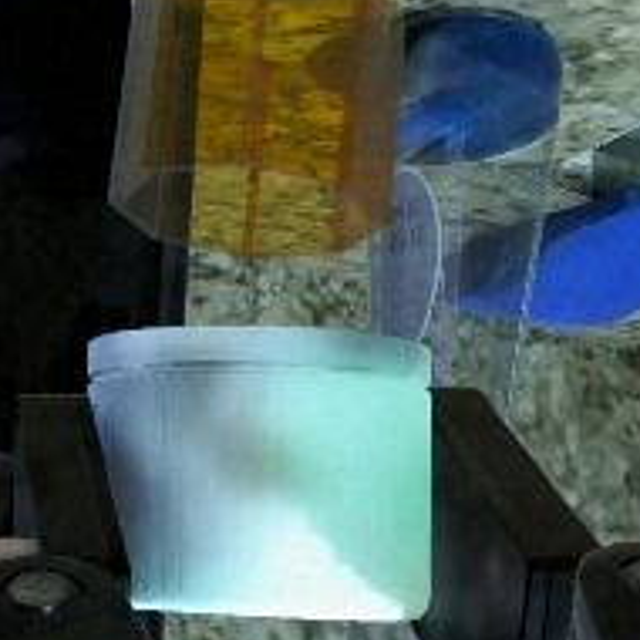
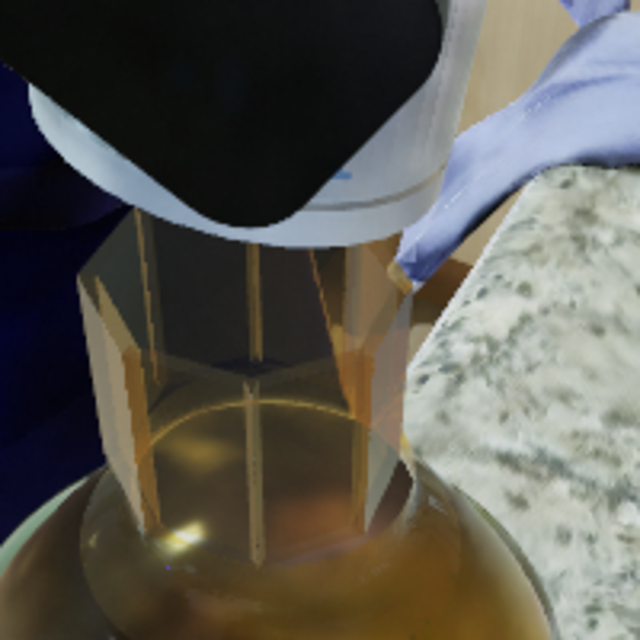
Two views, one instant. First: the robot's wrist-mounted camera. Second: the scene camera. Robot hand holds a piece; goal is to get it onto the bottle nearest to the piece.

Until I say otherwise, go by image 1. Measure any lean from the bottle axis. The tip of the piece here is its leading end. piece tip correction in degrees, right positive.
4.5
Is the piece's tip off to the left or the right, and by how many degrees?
The left, 4.5°
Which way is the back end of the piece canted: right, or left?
It's canted right.
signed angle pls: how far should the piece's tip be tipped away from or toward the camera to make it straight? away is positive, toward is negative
+8.4°
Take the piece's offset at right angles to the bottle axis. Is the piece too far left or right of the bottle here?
right
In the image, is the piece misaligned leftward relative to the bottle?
No
